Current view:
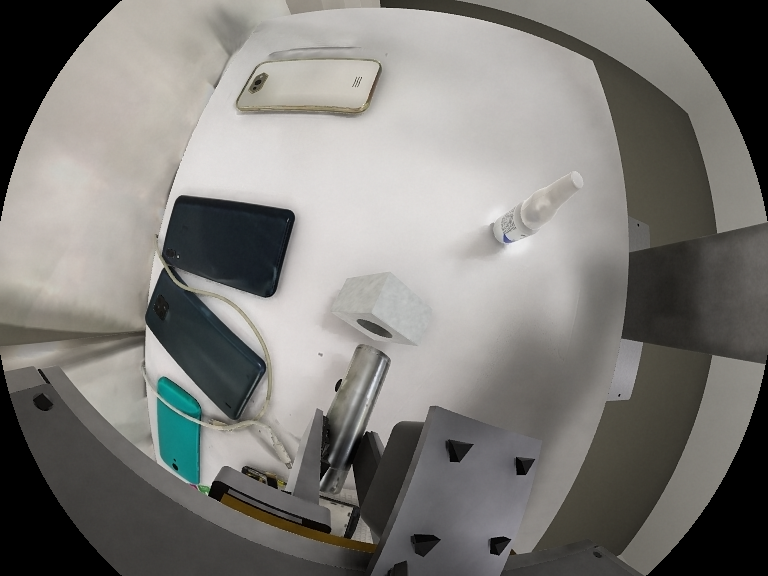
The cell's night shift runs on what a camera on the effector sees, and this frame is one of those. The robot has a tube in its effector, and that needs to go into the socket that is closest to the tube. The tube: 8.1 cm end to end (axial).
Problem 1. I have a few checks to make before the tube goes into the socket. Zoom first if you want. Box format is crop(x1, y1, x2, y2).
crop(240, 300, 440, 500)
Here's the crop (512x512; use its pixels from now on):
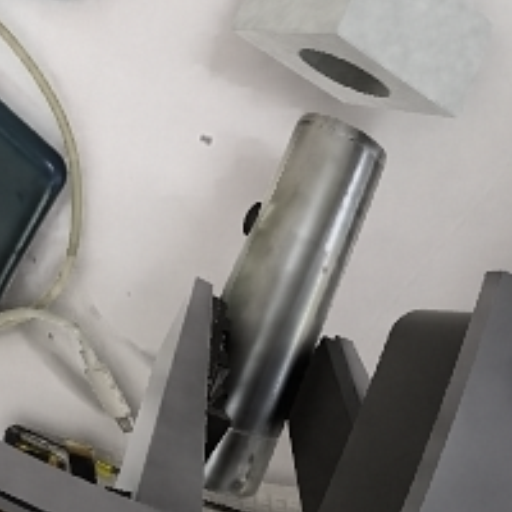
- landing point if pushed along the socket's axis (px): [368, 82]
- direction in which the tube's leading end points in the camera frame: [0.36, -0.76, 0.54]
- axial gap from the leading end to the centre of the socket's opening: 14.4 mm
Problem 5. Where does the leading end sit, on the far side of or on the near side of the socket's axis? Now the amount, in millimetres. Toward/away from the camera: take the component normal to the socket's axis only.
Can't tell exactly from this view: somewhere between 7.0 mm to the near side and 4.0 mm to the far side. A closer look or another angle would help.
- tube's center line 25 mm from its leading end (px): [300, 238]
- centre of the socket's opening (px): [344, 74]
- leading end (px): [344, 139]
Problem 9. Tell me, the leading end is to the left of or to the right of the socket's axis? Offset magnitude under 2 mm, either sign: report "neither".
right
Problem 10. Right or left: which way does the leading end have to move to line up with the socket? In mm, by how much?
5.9 mm left
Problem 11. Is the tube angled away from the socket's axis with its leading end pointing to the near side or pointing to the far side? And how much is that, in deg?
9.8° to the far side
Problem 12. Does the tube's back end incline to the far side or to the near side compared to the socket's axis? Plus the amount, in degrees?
9.8° to the near side
